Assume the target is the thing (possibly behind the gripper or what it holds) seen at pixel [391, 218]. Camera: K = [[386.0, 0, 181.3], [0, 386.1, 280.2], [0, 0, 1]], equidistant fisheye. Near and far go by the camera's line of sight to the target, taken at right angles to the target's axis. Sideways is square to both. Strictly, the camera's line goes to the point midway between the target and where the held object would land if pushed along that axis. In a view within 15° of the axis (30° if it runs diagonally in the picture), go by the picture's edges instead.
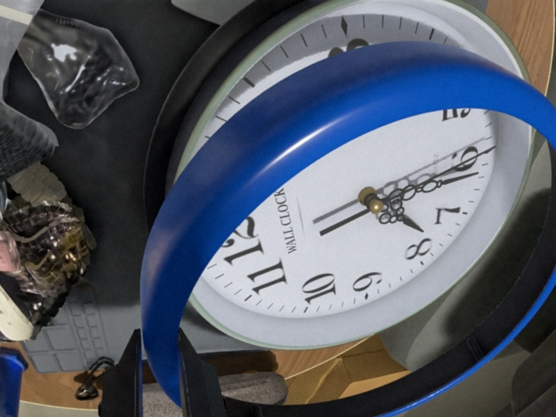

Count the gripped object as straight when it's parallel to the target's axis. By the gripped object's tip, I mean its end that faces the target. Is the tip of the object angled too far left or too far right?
Too far right

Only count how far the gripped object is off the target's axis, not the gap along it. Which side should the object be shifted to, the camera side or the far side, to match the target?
The camera side, 19.3 mm.

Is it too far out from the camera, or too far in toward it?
Too far out from the camera, 19.3 mm.

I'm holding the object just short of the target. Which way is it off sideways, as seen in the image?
Left.

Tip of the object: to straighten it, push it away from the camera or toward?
Toward

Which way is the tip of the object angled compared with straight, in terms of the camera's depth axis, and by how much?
Away from the camera, 4°

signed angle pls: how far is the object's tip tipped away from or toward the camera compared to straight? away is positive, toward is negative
+4°
